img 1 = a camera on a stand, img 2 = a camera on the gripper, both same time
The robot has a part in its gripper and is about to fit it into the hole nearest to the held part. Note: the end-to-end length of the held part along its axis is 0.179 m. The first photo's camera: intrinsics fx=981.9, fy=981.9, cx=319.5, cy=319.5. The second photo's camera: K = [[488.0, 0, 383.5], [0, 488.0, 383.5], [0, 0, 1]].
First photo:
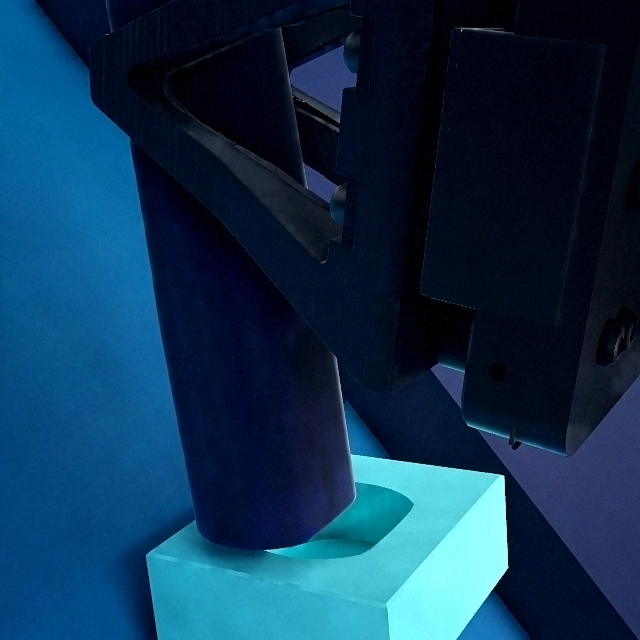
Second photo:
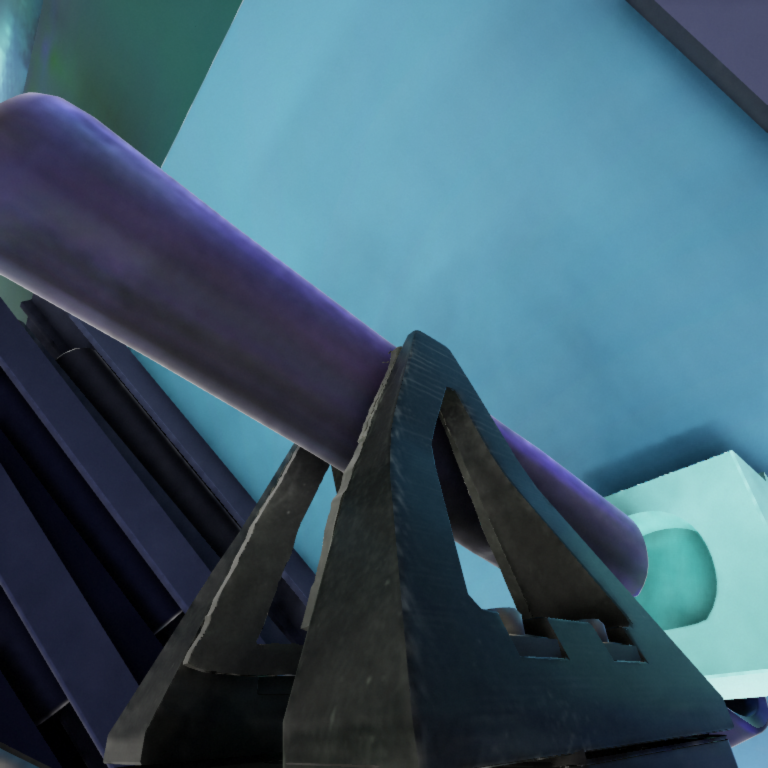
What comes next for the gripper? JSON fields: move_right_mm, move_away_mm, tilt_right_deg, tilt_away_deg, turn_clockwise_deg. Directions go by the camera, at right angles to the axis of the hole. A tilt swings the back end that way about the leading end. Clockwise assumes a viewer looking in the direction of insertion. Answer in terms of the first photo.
{"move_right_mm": 10.6, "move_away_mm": 7.1, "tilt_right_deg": 3, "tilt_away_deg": -2, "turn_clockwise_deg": 0}
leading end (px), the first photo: [278, 516]
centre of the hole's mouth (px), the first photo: [328, 516]
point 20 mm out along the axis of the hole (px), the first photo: [320, 431]
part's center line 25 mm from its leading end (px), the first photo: [259, 403]
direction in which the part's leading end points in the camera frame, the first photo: [0.14, 0.97, 0.21]
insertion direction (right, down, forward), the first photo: [0.09, 0.97, 0.25]
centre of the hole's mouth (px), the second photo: [646, 572]
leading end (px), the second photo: [597, 561]
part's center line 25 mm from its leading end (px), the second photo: [548, 528]
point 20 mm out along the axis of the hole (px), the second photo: [608, 550]
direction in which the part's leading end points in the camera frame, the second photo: [0.76, 0.53, 0.38]
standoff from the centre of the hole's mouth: 4.7 mm
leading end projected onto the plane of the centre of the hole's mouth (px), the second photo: [606, 566]
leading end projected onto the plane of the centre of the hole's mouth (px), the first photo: [280, 536]
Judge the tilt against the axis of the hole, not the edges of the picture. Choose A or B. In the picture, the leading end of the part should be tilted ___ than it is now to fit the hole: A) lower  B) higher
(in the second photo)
B
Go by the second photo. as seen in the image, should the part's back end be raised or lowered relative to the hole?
it should be lowered.
